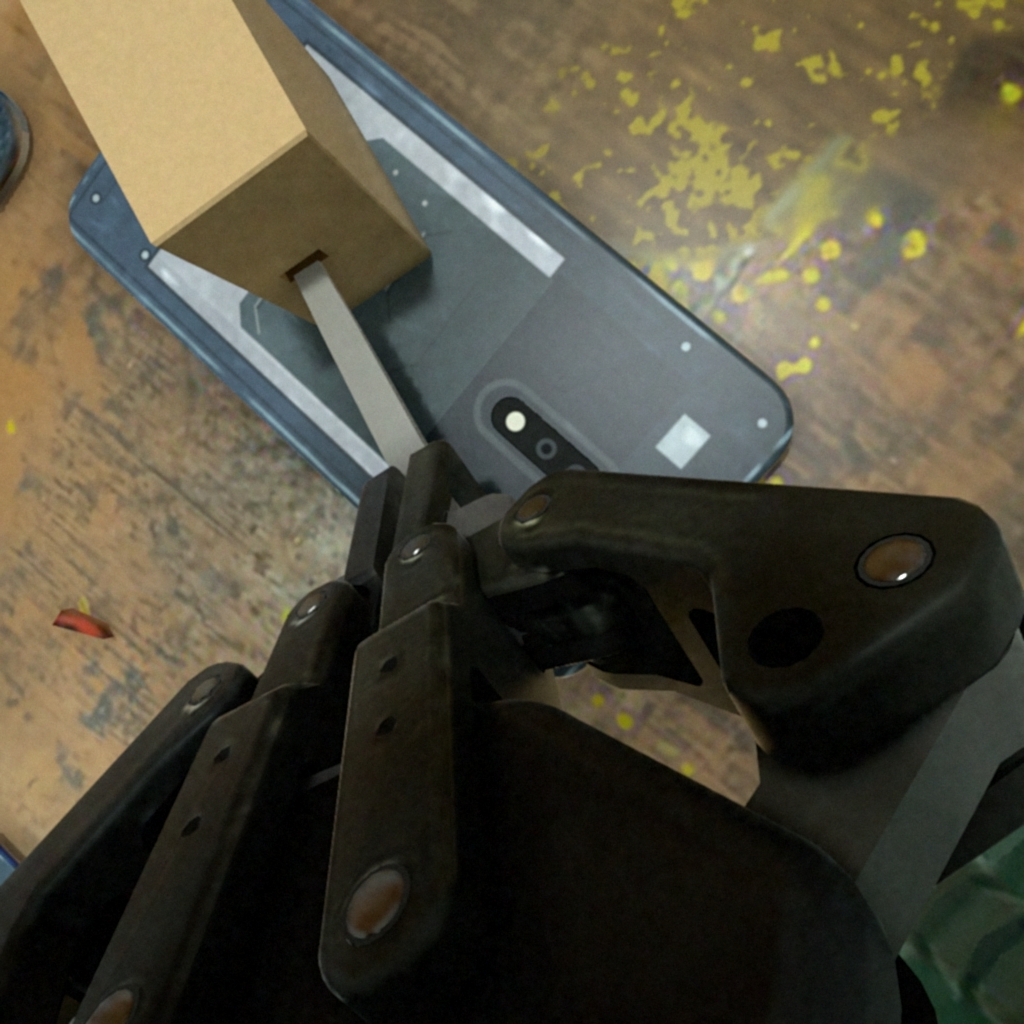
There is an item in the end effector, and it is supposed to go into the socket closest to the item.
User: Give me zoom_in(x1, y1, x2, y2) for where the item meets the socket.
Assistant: zoom_in(200, 200, 430, 430)
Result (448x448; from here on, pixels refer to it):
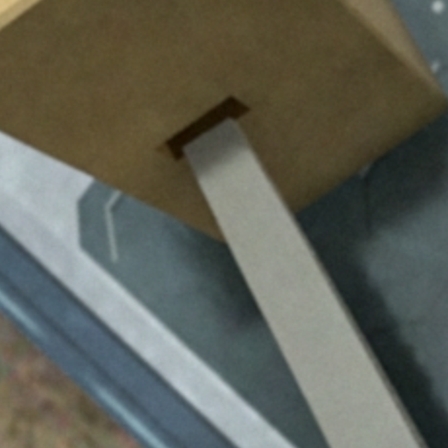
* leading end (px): (209,135)
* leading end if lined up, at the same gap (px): (206,134)
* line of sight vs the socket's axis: 63 degrees
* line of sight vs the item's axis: 67 degrees

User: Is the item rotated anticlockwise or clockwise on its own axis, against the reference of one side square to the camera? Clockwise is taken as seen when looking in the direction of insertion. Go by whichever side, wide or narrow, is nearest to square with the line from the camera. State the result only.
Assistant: anticlockwise
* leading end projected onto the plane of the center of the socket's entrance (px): (206,129)
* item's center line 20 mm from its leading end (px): (305,311)
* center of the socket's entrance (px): (203,129)
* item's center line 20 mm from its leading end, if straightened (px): (306,306)

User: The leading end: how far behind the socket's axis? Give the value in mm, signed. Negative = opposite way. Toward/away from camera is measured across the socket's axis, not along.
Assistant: 0

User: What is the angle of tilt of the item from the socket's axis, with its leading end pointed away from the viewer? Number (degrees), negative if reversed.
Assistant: -3
